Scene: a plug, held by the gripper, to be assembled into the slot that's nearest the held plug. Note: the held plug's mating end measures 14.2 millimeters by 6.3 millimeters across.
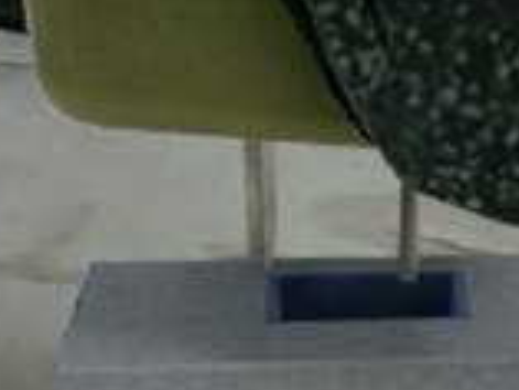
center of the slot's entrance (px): (366, 296)
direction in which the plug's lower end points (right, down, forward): [-0.07, 0.85, 0.53]

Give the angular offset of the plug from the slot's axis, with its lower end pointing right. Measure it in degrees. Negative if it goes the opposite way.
-2
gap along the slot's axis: 1.6 mm

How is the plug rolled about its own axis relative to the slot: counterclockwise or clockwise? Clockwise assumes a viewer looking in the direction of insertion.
clockwise

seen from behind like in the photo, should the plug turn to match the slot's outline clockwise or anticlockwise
anticlockwise
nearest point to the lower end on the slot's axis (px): (366, 280)
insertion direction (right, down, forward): [-0.03, 0.84, 0.54]
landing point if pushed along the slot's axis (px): (336, 283)

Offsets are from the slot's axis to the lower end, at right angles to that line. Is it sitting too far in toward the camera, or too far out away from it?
Too far out away from it

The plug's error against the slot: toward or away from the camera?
Away
